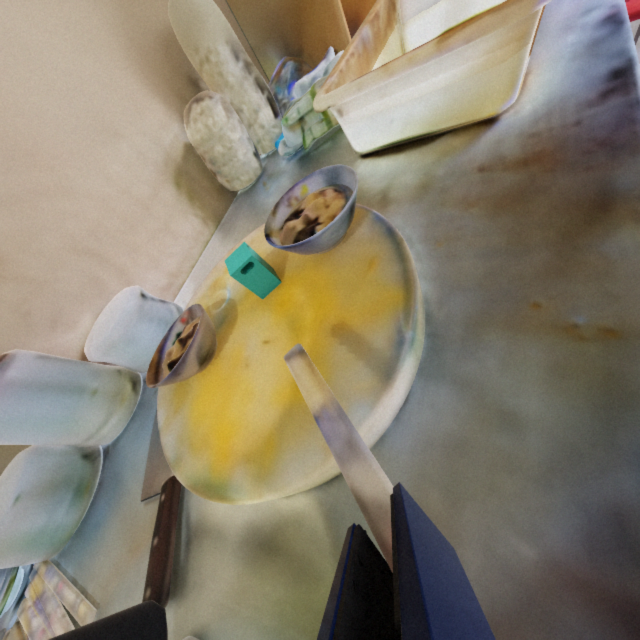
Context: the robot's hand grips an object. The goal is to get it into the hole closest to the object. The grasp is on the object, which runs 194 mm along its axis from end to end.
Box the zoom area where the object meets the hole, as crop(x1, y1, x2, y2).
crop(140, 220, 380, 460)
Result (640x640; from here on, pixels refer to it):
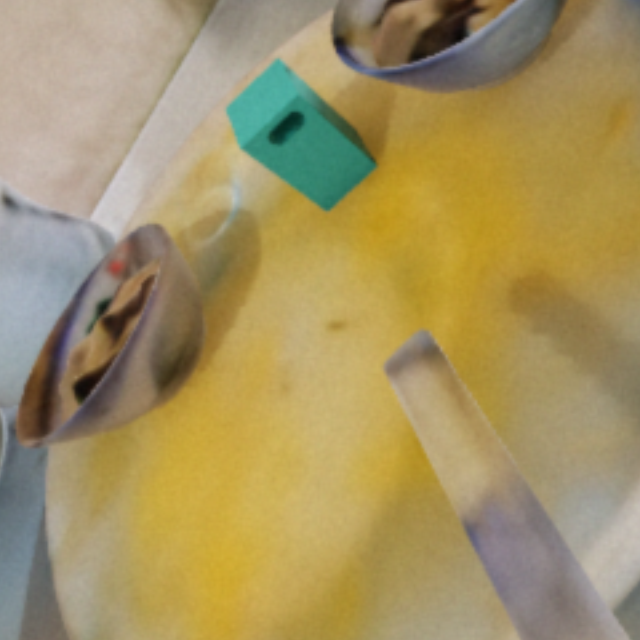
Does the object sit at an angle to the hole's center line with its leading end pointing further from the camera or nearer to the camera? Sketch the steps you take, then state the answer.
If it were straight, the object would be seen about 53° from end-on
It's seen about 44° from end-on
Its back end leans 53 - 44 = 9° nearer to the camera, so its leading end points further from the camera
Answer: further
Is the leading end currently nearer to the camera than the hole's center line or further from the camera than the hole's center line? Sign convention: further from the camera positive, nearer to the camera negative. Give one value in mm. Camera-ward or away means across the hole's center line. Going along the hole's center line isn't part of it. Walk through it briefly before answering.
Leading end at [407, 351], hole at [286, 128]
Gap along the axis ≈ 156.6 mm
Pushed straight in, it lands at [284, 107]
Its miss has a component of 20.5 px nearer to the camera
Scale that way ≈ 1.98 px/mm
Offset = 20.5 / 1.98 = 10.4 mm
Answer: -10.4
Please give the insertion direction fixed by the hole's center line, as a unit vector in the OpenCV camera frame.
[-0.44, -0.63, 0.64]
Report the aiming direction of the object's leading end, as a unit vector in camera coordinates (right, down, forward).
[-0.44, -0.50, 0.75]
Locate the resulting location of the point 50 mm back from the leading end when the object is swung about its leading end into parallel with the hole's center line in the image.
[482, 501]
